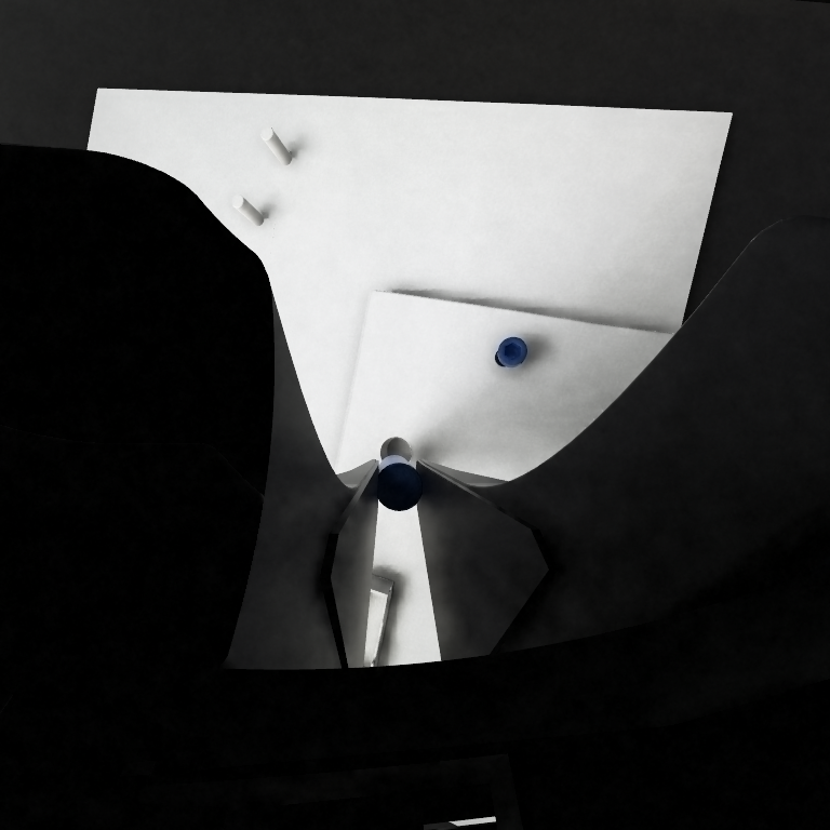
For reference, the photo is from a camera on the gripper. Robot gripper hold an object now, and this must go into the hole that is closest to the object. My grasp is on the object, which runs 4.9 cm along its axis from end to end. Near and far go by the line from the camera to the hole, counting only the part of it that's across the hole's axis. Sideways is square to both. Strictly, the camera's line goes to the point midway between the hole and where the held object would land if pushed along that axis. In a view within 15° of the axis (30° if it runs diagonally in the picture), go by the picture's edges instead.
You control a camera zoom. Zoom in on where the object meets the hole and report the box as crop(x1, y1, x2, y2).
crop(300, 420, 440, 560)
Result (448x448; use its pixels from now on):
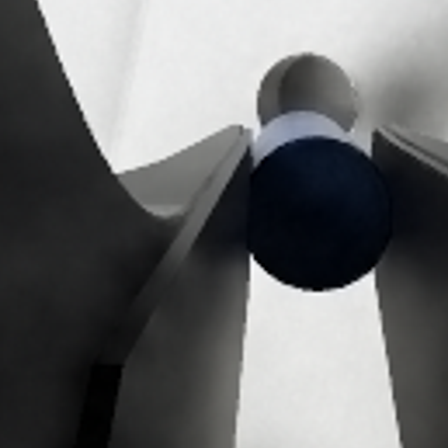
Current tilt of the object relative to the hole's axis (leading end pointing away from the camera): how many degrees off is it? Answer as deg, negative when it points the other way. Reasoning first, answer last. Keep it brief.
Leading end at (303, 164)
30 mm back along its center line: (311, 190)
If it were straight, that would be at (242, 205)
The difference has a component of 64.6 px toward the camera
At about 8.02 px/mm, that's 64.6 / 8.02 = 8.1 mm
Its tail end leans asin(8.1 / 30) = 16° that way, so its leading end points away from the camera
So: 16
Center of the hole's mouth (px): (306, 105)
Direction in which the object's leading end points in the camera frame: [-0.09, 0.07, 0.99]
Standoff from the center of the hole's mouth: 12.6 mm
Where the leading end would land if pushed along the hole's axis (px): (322, 151)
